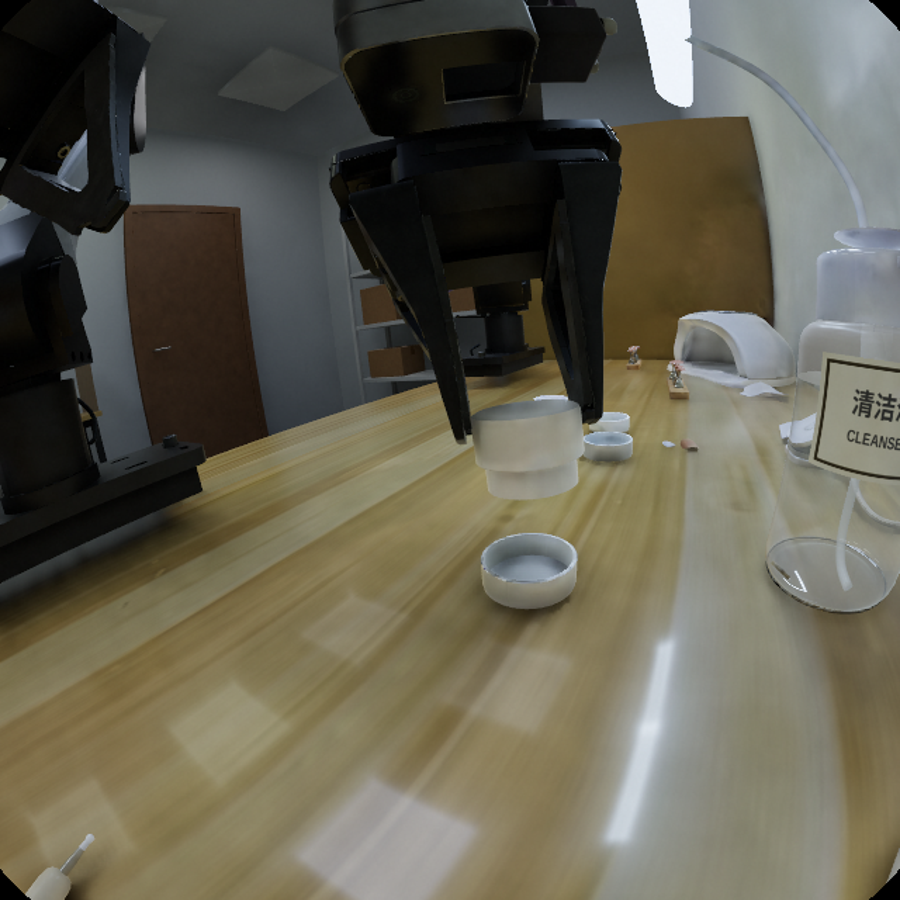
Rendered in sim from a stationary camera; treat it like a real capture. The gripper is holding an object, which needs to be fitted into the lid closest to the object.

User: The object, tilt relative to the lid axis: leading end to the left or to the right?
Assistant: right
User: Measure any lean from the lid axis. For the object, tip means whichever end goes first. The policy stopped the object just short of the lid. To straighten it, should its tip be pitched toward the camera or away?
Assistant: Its tip should be pitched away from the camera.
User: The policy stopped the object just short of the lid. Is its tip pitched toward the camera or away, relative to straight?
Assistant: Its tip is pitched toward the camera.
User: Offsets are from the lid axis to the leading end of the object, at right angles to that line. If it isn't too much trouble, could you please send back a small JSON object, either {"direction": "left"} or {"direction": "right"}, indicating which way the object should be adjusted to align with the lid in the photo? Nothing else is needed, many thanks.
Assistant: {"direction": "left"}
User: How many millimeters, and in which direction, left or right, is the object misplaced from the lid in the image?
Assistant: 2.1 mm, right
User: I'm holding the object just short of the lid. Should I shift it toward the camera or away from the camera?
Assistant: I should shift it away from the camera.
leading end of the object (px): (533, 483)
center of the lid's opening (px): (528, 555)
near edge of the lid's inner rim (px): (529, 580)
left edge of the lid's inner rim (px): (484, 556)
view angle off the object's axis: 72°
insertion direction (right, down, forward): [0.10, 0.95, 0.28]
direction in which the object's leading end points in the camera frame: [0.15, 0.96, 0.22]
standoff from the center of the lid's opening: 27.6 mm
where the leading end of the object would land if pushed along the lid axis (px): (535, 557)
